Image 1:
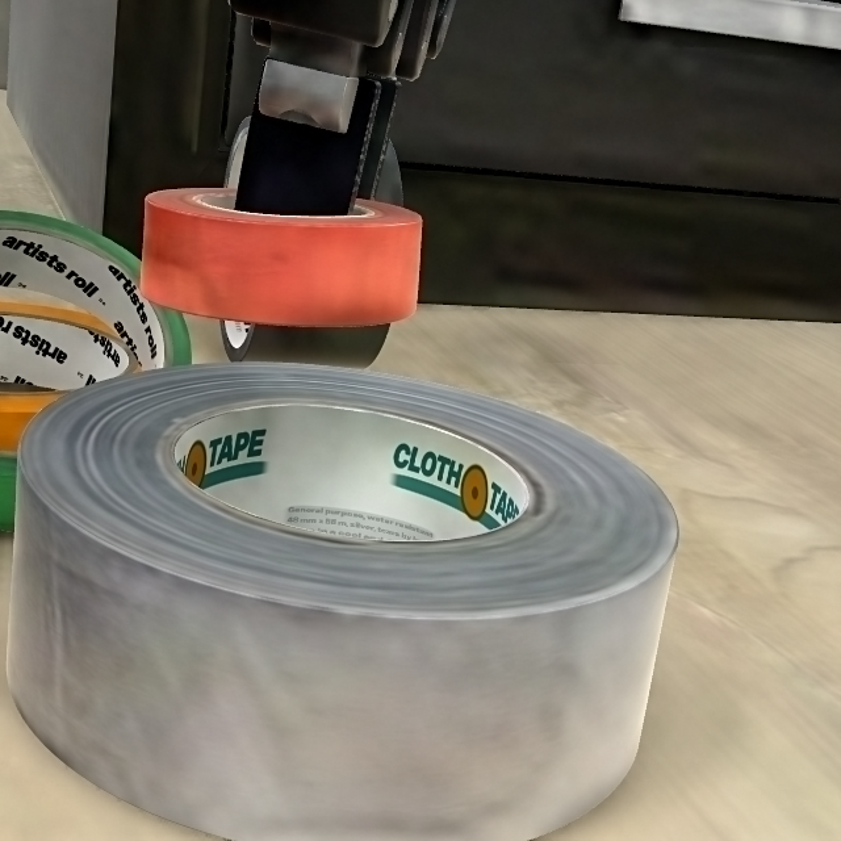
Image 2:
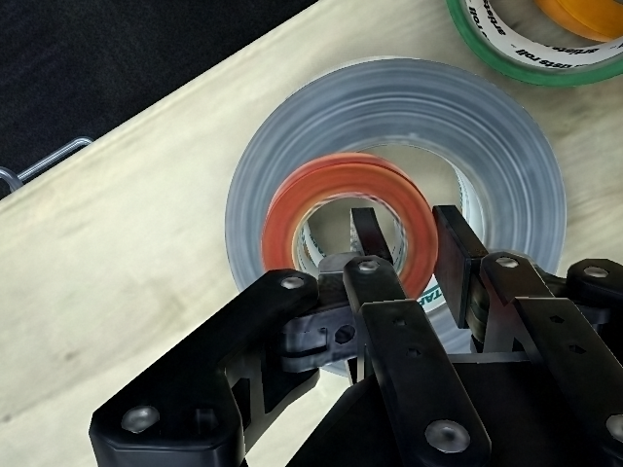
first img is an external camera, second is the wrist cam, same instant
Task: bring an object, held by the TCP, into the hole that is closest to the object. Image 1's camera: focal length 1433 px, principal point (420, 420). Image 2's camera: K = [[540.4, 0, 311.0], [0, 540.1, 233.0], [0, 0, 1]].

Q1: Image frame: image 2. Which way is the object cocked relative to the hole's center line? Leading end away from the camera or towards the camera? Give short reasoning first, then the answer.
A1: Leading end at (346, 232)
10 mm back along its center line: (349, 240)
If it were straight, that would be at (346, 242)
The difference has a component of 1.5 px towards the camera
At about 2.96 px/mm, that's 1.5 / 2.96 = 0.5 mm
Its tail end leans asin(0.5 / 10) = 3° that way, so its leading end points away from the camera
Final answer: Away

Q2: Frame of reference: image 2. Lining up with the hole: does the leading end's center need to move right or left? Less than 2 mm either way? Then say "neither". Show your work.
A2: Leading end at (346, 232), hole at (390, 237)
Gap along the axis ≈ 38.6 mm
Pushed straight in, it lands at (346, 199)
Its miss has a component of 38.7 px left
Scale that way ≈ 2.48 px/mm
Offset = 38.7 / 2.48 = 15.6 mm
Final answer: Right

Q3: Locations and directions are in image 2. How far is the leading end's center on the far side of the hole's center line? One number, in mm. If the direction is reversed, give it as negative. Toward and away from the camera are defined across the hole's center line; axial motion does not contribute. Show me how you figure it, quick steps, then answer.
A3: Image 2: leading end at (346, 232), hole at (390, 237)
Image 1: leading end at (278, 300), hole at (352, 467)
Let g be the gap along the axis, d the offset away from image 2's camera, and s the offset to the right in image 2
s ≈ -15.6 mm
In image 2 it looks -4.8 mm out along the axis: 0.35 g + 0.93 d + 0.09 s = -4.8
In image 1 it looks 30.5 mm out along the axis: 0.93 g - 0.01 d + 0.36 s = 30.5
Solving: g = 38.6 mm, d = -18.2 mm
Final answer: -18.2

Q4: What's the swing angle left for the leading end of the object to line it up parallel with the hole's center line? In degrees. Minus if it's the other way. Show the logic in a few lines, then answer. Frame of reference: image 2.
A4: Leading end at (346, 232)
10 mm back along its center line: (349, 240)
If it were straight, that would be at (346, 242)
The difference has a component of 2.6 px right
At about 3.16 px/mm, that's 2.6 / 3.16 = 0.8 mm
Its tail end leans asin(0.8 / 10) = 5° that way, so its leading end points left
Final answer: -5
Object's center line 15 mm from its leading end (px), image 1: (283, 223)
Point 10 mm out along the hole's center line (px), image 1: (357, 423)
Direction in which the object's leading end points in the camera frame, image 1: [-0.09, 0.97, 0.25]
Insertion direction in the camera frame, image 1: [-0.14, 0.94, 0.33]
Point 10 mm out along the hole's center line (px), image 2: (392, 246)
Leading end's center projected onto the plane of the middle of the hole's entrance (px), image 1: (258, 482)

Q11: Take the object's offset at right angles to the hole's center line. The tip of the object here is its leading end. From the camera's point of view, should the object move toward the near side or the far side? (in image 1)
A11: Toward the far side.
